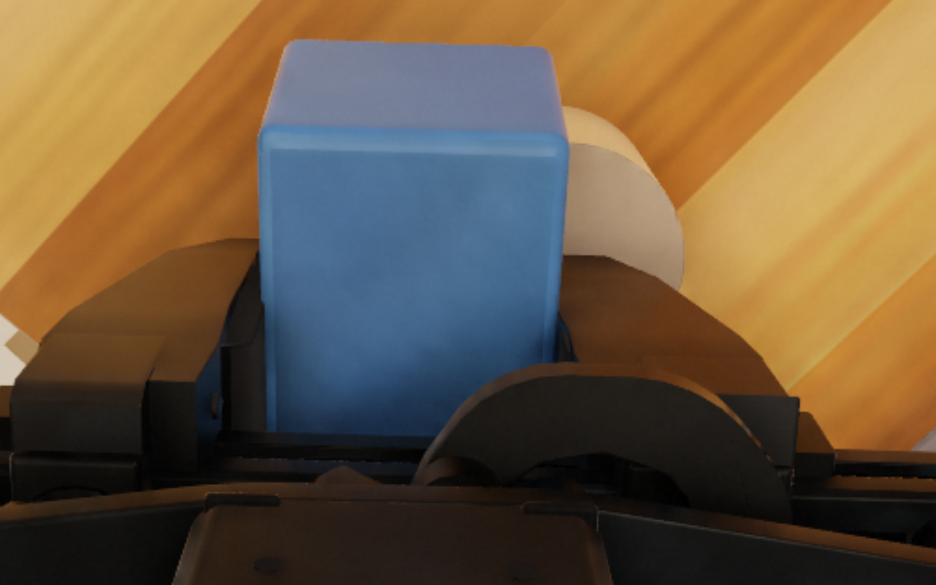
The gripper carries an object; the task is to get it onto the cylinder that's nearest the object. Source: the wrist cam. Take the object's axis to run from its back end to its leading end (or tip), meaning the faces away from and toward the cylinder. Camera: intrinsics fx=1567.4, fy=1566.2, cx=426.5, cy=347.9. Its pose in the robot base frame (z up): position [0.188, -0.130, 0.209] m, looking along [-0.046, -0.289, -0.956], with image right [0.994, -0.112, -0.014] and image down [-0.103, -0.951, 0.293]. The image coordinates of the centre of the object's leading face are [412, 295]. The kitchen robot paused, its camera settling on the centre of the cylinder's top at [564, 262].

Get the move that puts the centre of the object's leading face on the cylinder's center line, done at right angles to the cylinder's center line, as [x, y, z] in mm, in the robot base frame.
[17.9, 0.6, 0.0]
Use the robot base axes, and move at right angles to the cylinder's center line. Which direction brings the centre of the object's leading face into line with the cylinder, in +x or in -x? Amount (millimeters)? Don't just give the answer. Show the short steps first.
Move right ≈ 17.7 mm, along [0.99, -0.11, 0.00]
Move down in the image ≈ -2.6 mm, along [-0.11, -0.99, 0.00]
x: 17.7 × 0.99 + -2.6 × -0.11 = 17.8 mm
So: 17.8 mm +x
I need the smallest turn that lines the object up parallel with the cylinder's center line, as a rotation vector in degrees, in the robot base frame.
[-10, 1, 0]
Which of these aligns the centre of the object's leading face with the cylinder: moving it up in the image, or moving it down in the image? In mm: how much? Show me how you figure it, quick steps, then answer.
Leading end at [412, 295], cylinder at [564, 262]
Gap along the axis ≈ 5.8 mm
Pushed straight on, it lands at [413, 283]
Its miss has a component of 21.1 px down in the image
Scale that way ≈ 8.23 px/mm
Offset = 21.1 / 8.23 = 2.6 mm
So: 2.6 mm up
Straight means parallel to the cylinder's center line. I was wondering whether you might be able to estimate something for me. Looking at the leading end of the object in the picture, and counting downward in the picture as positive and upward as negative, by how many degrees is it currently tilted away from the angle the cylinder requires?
-10°
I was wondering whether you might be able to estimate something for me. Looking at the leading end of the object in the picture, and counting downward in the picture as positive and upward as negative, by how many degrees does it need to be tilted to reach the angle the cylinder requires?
+10°
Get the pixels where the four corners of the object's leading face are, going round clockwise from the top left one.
[284, 35], [553, 43], [522, 519], [291, 513]
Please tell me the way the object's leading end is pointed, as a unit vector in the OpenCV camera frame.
[0.01, -0.45, 0.89]
